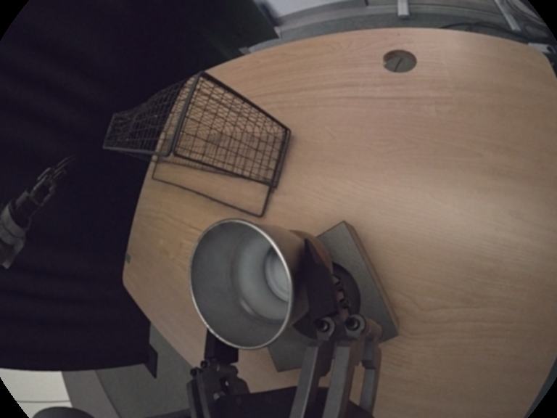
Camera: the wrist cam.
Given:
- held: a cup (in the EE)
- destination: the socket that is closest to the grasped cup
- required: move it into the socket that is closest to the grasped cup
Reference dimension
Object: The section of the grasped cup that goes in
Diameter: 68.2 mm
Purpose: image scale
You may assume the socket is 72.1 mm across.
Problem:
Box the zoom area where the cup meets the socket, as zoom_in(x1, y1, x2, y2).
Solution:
zoom_in(220, 130, 450, 360)
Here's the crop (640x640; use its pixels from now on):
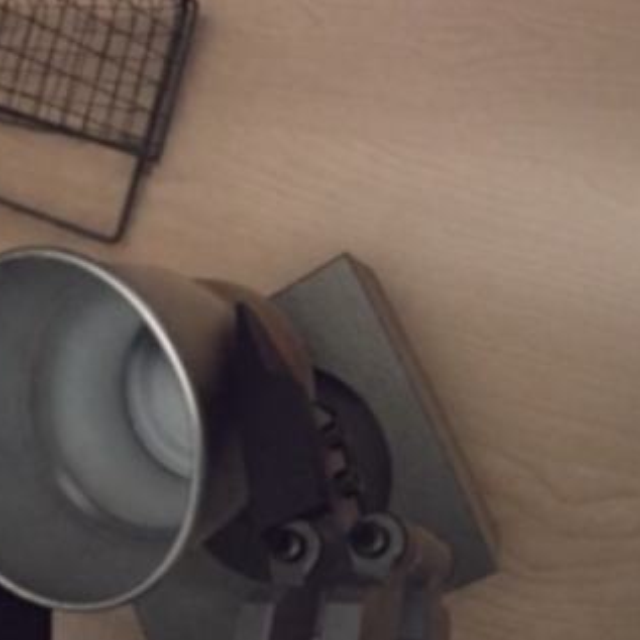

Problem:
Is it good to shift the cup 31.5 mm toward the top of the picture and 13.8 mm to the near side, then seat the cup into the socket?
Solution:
No. That move goes the wrong way. Tilt the cup's back end 7° toward the top of the picture, pivoting on its leading end. Move the cup 31.5 mm toward the bottom of the picture and 13.8 mm to the near side. Then slide it straight in.
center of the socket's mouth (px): (276, 475)
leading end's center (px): (210, 387)
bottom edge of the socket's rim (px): (296, 585)
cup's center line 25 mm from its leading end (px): (171, 398)
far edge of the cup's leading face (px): (122, 405)
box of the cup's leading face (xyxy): [119, 278, 315, 490]
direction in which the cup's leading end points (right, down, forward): [0.49, 0.10, 0.86]
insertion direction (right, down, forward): [0.52, 0.22, 0.83]
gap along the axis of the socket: 6.8 mm
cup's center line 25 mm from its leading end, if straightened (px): (169, 387)
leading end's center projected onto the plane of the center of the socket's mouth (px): (219, 386)
